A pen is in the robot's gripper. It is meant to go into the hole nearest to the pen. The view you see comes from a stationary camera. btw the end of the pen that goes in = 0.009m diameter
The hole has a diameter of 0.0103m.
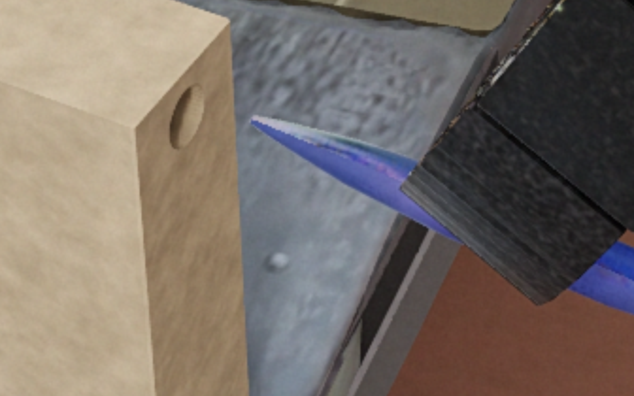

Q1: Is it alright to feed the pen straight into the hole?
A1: No. Tilt the pen's back end 4 degrees up in the image and 7 degrees towards the camera, pivoting on its leading end. Move the pen 2.8 mm down in the image and 1.0 mm away from the camera. Then guide it straight in.

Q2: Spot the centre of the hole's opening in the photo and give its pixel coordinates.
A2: (187, 116)

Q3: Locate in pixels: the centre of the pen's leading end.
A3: (251, 119)

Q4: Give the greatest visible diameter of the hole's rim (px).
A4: 69

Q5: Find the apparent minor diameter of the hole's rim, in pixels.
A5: 28

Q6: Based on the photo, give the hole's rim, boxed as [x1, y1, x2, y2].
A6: [169, 83, 204, 149]

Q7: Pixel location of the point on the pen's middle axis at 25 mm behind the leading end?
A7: (402, 183)

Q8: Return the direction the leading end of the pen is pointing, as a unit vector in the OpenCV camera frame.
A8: [-0.88, -0.40, 0.27]

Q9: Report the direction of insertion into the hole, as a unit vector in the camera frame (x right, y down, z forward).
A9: [-0.86, -0.33, 0.38]

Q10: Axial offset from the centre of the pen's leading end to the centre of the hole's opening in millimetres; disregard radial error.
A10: 10.5 mm

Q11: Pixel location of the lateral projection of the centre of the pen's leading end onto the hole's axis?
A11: (248, 138)

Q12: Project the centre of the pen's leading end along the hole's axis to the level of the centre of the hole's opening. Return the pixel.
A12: (190, 97)
